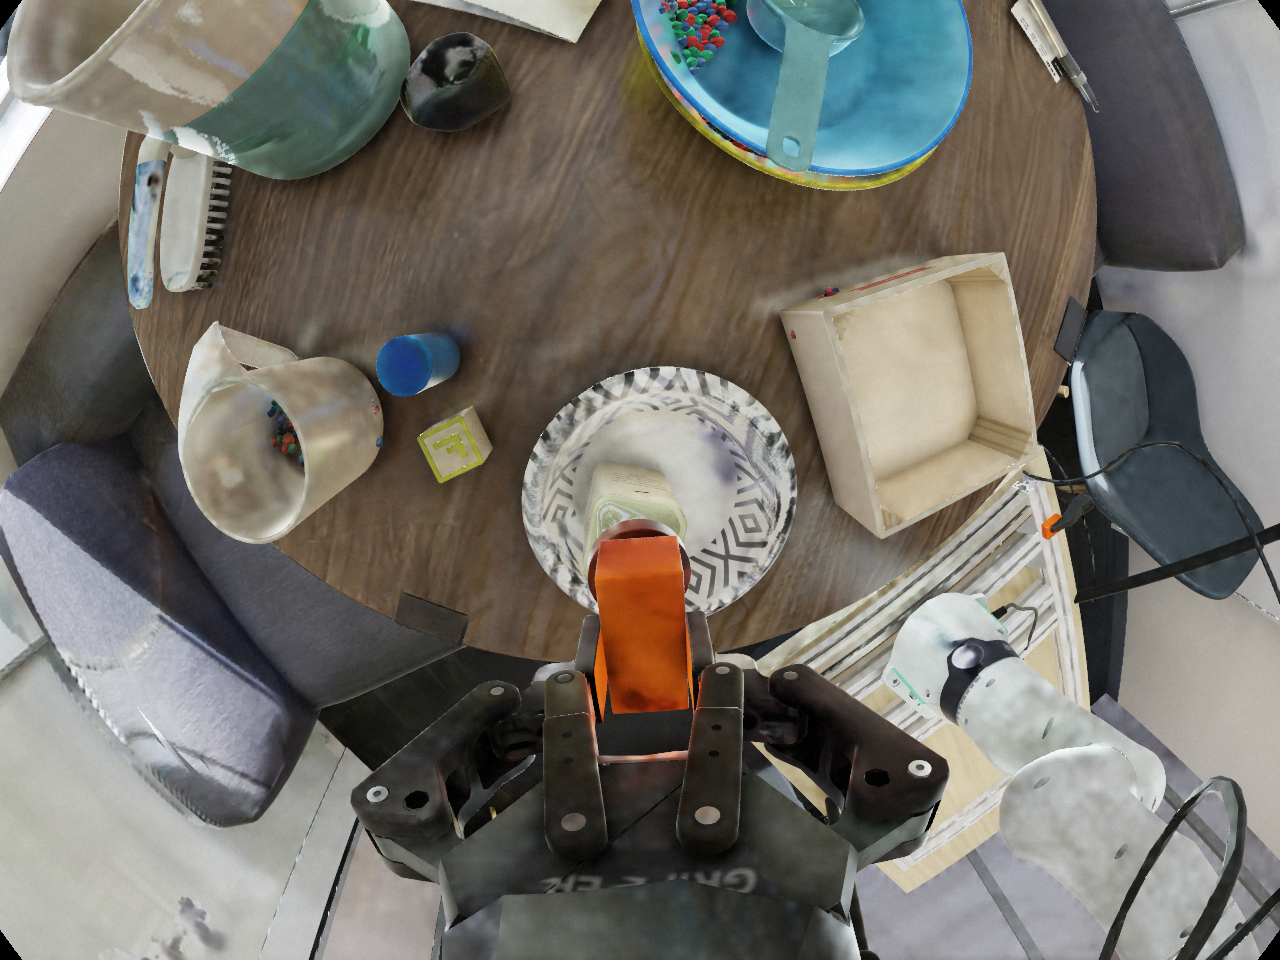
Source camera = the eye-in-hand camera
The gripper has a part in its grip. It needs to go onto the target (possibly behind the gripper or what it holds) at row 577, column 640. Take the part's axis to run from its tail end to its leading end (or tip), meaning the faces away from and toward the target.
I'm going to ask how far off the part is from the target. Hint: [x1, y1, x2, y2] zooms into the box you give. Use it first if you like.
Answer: [520, 440, 770, 690]
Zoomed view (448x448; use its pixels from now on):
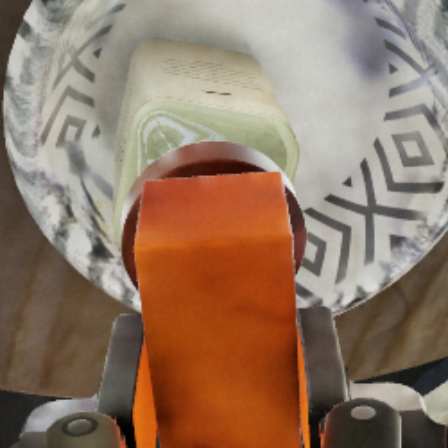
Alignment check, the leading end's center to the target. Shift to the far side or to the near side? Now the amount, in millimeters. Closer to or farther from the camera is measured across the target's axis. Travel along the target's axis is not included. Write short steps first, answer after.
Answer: Leading end at (222, 297), target at (215, 246)
Gap along the axis ≈ 18.4 mm
Pushed straight on, it lands at (214, 258)
Its miss has a component of 11.6 px to the far side
Scale that way ≈ 3.77 px/mm
Offset = 11.6 / 3.77 = 3.1 mm
Answer: near side, 3.1 mm
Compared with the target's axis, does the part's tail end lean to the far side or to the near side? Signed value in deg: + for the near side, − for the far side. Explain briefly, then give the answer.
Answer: If it were straight, the part would be seen about 31° from end-on
It's seen about 32° from end-on
Its tail end leans 32 - 31 = 1° to the far side, so its leading end points to the near side
Answer: -1
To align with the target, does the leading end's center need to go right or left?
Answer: right
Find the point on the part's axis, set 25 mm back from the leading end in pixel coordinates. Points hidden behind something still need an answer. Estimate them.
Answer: (224, 364)
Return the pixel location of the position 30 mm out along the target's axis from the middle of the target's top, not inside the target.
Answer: (229, 312)
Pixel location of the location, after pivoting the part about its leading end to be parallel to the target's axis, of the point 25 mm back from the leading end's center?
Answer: (235, 362)
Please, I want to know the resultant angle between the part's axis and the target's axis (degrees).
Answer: 5°
